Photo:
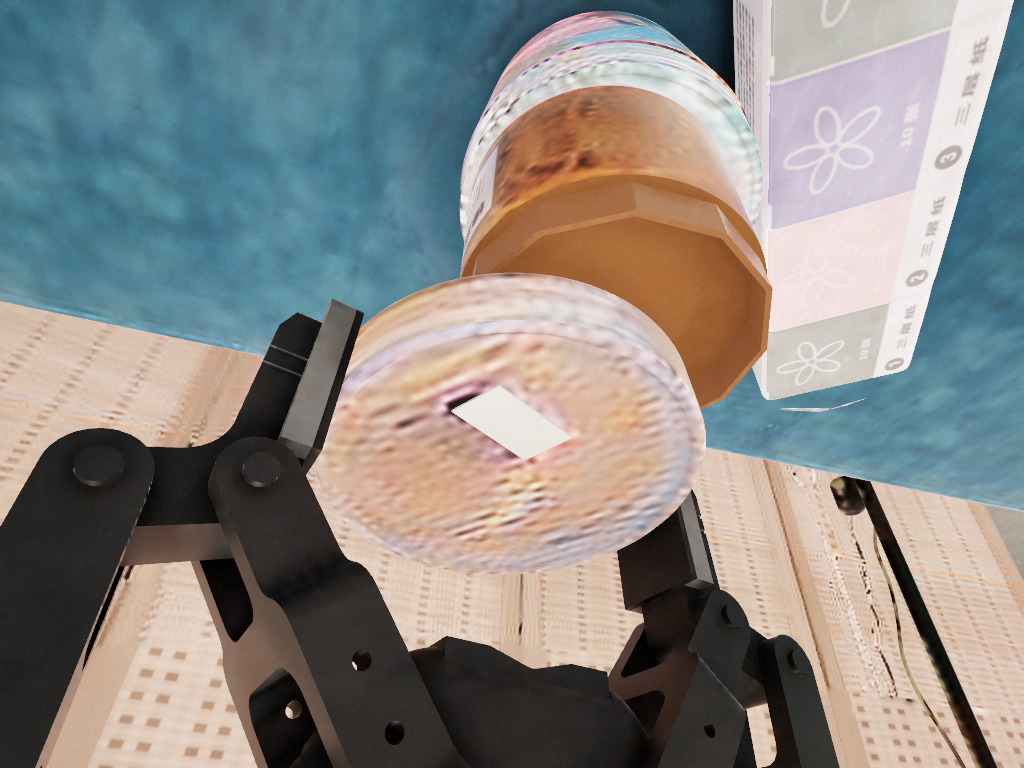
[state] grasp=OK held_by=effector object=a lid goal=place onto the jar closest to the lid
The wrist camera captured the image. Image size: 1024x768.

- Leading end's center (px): (508, 426)
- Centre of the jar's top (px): (611, 347)
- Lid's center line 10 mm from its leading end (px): (510, 459)
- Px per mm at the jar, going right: 4.1
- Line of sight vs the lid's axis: 47 deg
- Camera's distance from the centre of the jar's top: 14.2 cm
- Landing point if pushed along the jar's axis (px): (511, 363)

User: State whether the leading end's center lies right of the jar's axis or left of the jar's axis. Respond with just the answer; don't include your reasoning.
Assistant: Left

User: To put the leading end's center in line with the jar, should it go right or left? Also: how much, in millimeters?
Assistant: Right, 25.4 mm

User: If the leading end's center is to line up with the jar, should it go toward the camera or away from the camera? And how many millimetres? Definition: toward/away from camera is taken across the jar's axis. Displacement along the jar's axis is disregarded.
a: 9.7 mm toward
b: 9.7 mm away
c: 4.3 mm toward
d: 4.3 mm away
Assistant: c

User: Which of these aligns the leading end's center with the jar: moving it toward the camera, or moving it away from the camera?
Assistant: Toward

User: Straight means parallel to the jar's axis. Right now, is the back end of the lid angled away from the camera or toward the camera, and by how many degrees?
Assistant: Toward the camera, 6 degrees

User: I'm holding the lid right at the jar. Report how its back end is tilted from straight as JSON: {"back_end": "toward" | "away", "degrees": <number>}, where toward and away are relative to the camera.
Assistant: {"back_end": "toward", "degrees": 6}

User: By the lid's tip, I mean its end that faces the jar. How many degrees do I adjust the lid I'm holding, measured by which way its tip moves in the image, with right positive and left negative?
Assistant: 4°
